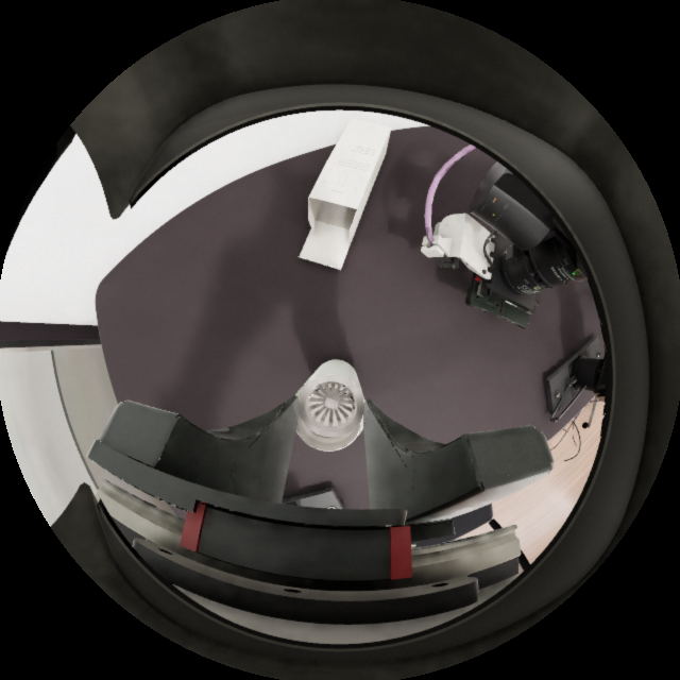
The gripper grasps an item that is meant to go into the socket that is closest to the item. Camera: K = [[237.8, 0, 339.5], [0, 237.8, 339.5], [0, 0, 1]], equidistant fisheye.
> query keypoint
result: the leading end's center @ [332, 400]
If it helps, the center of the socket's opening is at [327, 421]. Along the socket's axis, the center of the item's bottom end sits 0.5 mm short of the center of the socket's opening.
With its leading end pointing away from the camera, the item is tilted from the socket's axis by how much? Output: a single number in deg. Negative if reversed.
1
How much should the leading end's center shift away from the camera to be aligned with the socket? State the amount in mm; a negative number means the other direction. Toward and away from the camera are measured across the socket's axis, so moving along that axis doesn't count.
16.2
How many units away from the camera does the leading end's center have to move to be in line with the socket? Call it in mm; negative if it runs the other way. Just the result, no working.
16.2
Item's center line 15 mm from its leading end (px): [331, 406]
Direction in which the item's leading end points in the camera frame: [0.02, 0.00, 1.00]
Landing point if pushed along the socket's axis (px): [332, 400]
